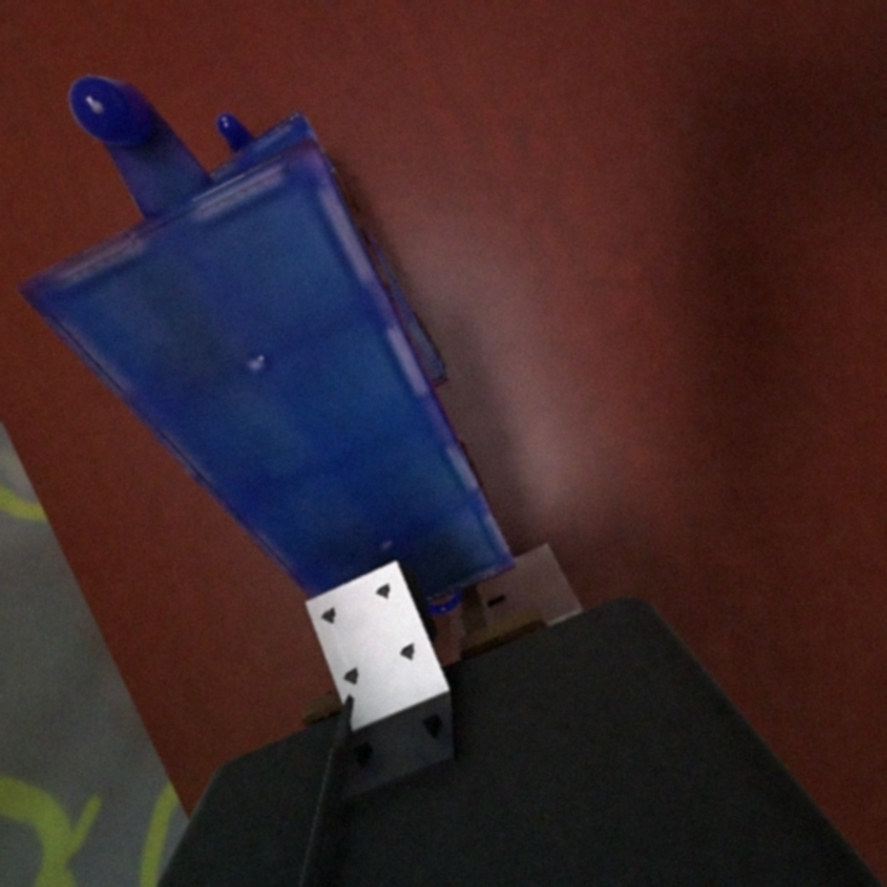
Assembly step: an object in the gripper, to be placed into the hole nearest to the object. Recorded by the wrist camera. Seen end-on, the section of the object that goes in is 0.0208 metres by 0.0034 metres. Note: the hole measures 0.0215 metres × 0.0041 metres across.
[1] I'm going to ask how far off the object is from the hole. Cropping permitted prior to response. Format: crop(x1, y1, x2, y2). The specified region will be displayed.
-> crop(290, 420, 550, 680)
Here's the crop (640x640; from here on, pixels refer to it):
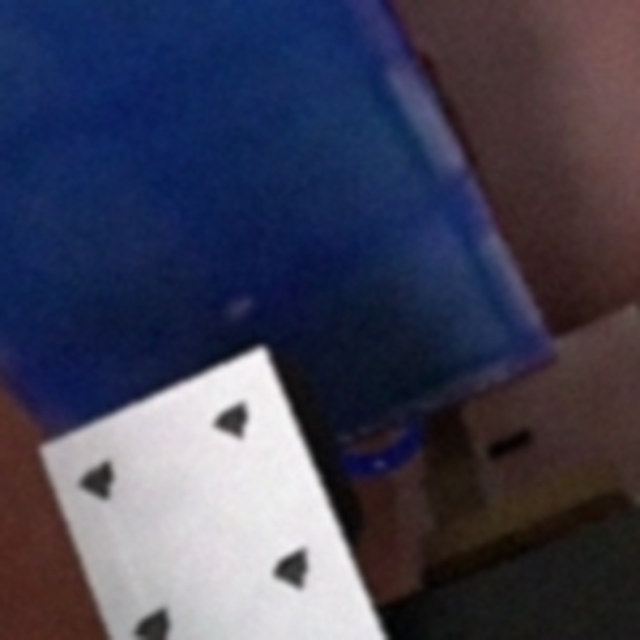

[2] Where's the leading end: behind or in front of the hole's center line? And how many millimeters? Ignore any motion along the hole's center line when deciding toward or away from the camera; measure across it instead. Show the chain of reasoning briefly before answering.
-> Leading end at [389, 467], hole at [477, 458]
Gap along the axis ≈ 17.2 mm
Pushed straight in, it lands at [433, 532]
Its miss has a component of 34.2 px toward the viewer
Scale that way ≈ 3.48 px/mm
Offset = 34.2 / 3.48 = 9.8 mm
=> In front, 9.8 mm

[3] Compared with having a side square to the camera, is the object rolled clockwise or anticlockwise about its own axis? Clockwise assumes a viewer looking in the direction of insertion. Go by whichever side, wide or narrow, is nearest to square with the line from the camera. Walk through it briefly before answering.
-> Across its leading end, its midline runs from [362, 478] to [417, 456]
Square to the camera, that would run from [365, 485] to [413, 449]
So it's rolled about 19° clockwise
=> Clockwise

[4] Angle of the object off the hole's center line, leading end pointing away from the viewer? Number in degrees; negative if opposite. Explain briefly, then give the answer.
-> If it were straight, the object would be seen about 54° from end-on
It's seen about 39° from end-on
Its tail end leans 54 - 39 = 15° toward the viewer, so its leading end points away from the viewer
=> 15
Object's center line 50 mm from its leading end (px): [271, 292]
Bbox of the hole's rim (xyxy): [428, 429, 529, 488]
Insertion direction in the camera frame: [0.47, 0.82, 0.32]
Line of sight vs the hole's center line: 52°
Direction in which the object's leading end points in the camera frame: [0.37, 0.75, 0.55]
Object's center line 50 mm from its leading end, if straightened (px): [248, 254]
